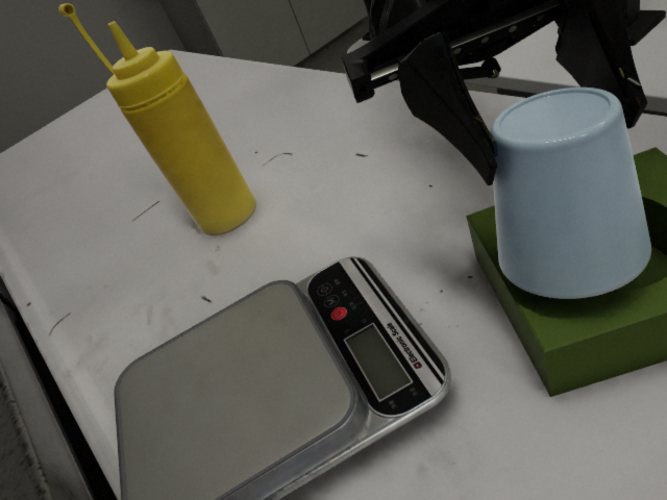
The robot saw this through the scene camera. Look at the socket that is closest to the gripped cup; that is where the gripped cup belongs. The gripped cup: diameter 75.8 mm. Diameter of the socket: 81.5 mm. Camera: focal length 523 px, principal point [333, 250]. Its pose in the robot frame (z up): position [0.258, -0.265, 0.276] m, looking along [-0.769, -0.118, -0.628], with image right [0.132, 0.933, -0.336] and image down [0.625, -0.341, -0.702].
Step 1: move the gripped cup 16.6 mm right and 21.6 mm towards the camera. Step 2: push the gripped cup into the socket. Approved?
No. That move goes the wrong way. Swing the gripped cup's upper end 3° right and 6° towards the camera, pivoting on its lower end. Move the gripped cup 16.6 mm right and 21.6 mm away from the camera. Then push it straight in.
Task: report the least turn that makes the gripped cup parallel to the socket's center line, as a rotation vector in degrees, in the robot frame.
[0, 7, 0]
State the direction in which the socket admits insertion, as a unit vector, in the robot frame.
[0.00, 0.00, -1.00]
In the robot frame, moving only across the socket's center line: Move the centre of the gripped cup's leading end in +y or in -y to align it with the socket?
+y
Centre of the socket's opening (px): [603, 238]
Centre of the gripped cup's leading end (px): [570, 250]
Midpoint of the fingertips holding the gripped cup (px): [564, 150]
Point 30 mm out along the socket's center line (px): [602, 197]
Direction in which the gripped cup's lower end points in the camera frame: [0.34, 0.77, 0.53]
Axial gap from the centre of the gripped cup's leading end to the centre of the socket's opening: 12.7 mm
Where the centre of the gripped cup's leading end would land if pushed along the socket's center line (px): [571, 266]
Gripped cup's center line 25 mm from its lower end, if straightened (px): [567, 216]
